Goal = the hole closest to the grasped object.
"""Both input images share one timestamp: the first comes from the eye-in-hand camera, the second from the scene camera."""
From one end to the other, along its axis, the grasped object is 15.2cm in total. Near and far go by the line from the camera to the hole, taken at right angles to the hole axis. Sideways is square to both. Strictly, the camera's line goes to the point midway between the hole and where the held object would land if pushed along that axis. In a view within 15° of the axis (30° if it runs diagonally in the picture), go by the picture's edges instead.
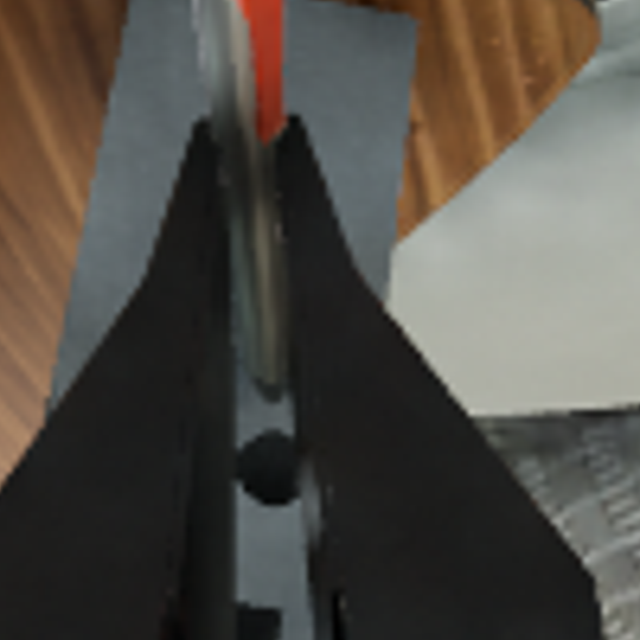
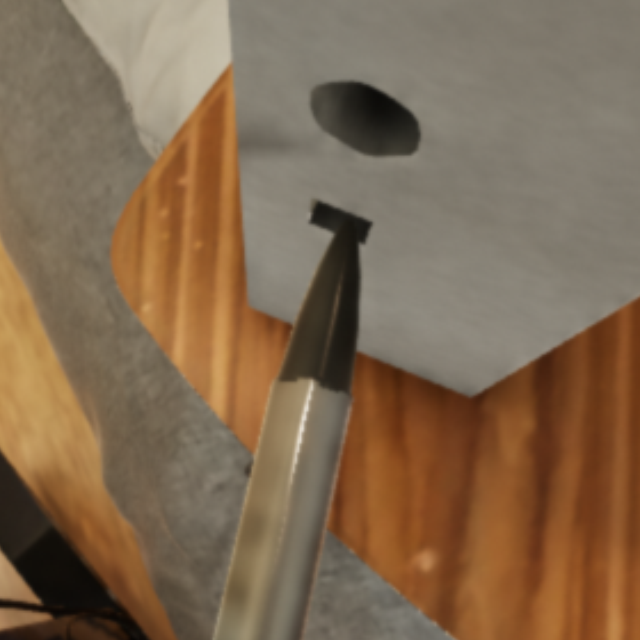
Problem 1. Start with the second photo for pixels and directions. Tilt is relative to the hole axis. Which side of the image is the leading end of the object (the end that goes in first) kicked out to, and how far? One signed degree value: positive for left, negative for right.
10°

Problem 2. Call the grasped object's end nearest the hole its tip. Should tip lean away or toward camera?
toward

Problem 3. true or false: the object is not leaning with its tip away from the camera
false

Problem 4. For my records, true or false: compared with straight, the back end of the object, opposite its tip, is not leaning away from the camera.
True

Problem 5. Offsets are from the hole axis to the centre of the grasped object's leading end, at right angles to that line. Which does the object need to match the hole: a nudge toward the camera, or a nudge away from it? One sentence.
It needs a nudge toward the camera.

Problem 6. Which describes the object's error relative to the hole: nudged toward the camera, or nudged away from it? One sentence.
It's nudged away from the camera.

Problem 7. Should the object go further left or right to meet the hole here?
left

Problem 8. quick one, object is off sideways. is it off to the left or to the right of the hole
to the right
